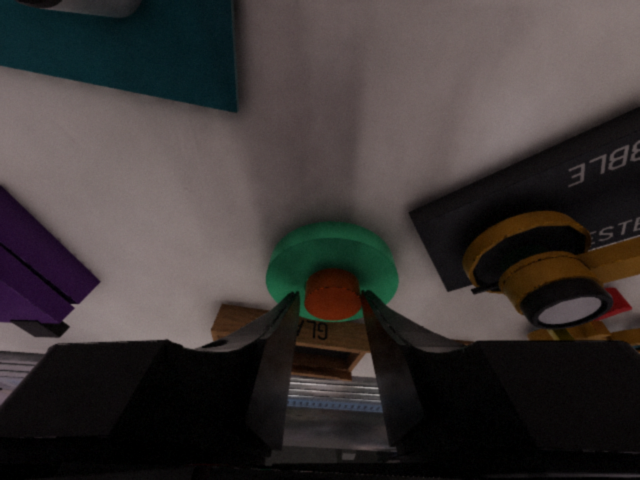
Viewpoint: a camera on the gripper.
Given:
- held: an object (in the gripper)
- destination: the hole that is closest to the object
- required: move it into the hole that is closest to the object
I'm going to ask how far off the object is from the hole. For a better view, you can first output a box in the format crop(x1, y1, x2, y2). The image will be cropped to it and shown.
crop(300, 240, 410, 350)
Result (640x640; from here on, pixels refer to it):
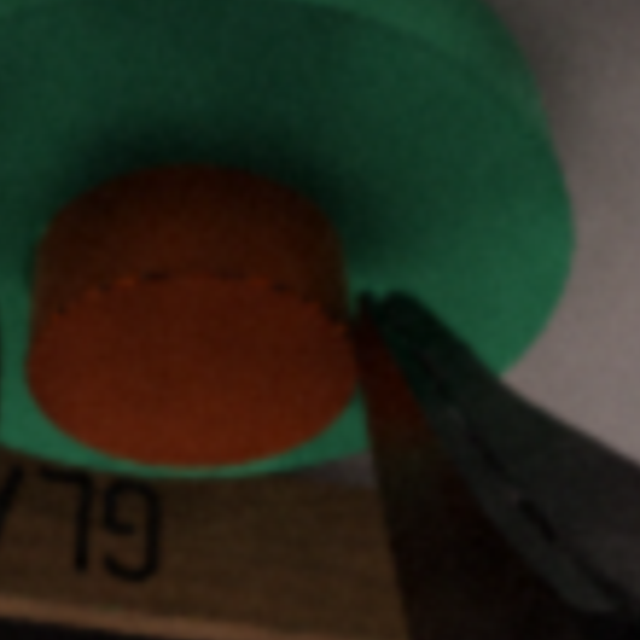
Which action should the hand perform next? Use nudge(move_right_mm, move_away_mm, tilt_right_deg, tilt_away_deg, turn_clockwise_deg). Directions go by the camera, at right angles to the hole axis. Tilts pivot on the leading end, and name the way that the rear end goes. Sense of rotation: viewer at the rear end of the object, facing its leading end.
nudge(-0.9, 3.2, -1, 1, 0)
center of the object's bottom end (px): [189, 269]
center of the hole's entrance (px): [181, 281]
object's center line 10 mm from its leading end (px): [190, 341]
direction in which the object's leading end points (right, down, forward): [0.02, -0.64, 0.77]
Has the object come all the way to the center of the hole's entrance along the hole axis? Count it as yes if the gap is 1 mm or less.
yes
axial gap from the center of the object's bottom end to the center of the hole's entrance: 0.7 mm
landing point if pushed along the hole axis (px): [189, 264]
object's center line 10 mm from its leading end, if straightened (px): [189, 342]
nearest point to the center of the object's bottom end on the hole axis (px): [181, 286]
